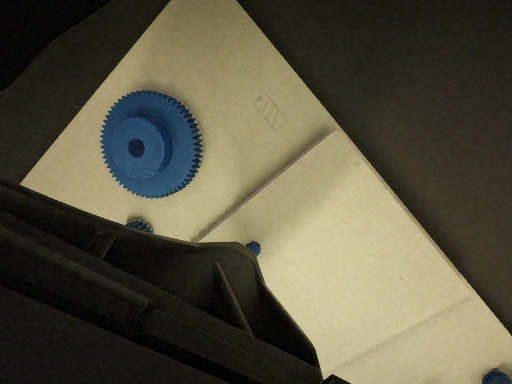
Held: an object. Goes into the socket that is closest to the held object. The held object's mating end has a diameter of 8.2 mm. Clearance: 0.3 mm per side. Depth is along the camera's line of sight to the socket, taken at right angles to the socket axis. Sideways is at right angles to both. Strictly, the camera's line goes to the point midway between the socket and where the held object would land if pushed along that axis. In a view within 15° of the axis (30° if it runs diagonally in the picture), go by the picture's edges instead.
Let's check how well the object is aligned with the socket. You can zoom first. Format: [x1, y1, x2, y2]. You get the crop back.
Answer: [200, 180, 300, 280]
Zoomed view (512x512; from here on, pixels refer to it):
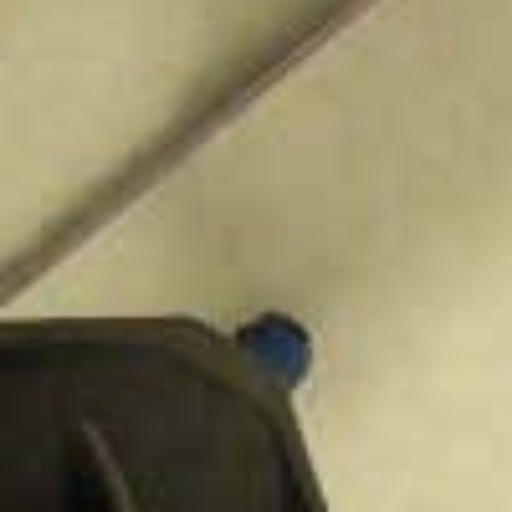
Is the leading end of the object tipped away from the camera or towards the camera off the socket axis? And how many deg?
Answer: Unclear from this view: somewhere between 23° towards and 13° away. A closer look or another angle would help.
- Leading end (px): (269, 355)
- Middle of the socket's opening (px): (271, 352)
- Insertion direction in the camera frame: [0.22, -0.20, 0.96]
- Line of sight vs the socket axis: 26°
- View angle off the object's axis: 30°
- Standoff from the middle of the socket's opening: 2 mm
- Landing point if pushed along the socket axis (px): (272, 349)
